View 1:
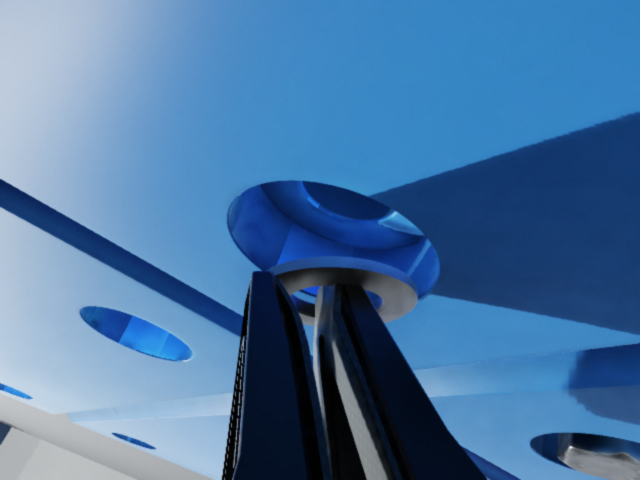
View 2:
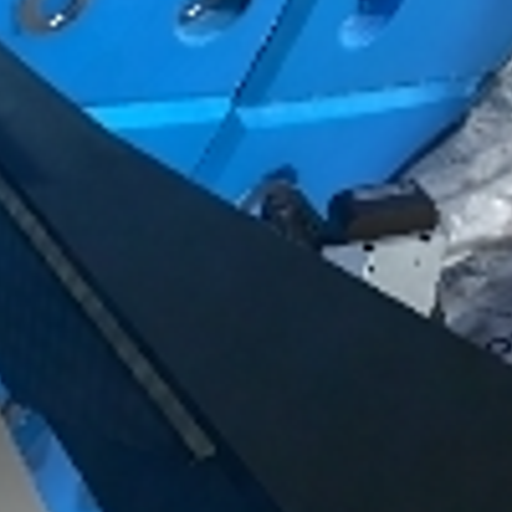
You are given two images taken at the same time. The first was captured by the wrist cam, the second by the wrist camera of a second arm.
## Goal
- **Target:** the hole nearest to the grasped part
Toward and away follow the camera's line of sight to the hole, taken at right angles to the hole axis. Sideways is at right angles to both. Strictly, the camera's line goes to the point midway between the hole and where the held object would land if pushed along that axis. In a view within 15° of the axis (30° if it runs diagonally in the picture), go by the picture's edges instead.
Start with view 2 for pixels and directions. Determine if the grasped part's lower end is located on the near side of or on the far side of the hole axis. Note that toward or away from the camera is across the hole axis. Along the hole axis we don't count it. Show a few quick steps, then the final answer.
View 2: leading end at x=265, y=202, hole at x=265, y=198
View 1: leading end at x=336, y=289, hole at x=329, y=253
Let g be the gap along the axis, d the offset away from view 2's camera, and s the offset to the right in view 2
s ≈ -1.2 mm
In view 2 it looks 1.9 mm out along the axis: 0.9 g + 0.44 d = 1.9
In view 1 it looks 6.1 mm out along the axis: 0.87 g - 0.45 d + 0.22 s = 6.1
Solving: g = 4.6 mm, d = -5.2 mm
Answer: Near side
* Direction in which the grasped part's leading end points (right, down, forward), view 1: [0.04, -0.89, 0.46]
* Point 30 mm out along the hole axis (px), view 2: x=300, y=239
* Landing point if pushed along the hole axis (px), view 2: x=260, y=196
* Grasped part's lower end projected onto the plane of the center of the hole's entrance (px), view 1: x=342, y=268
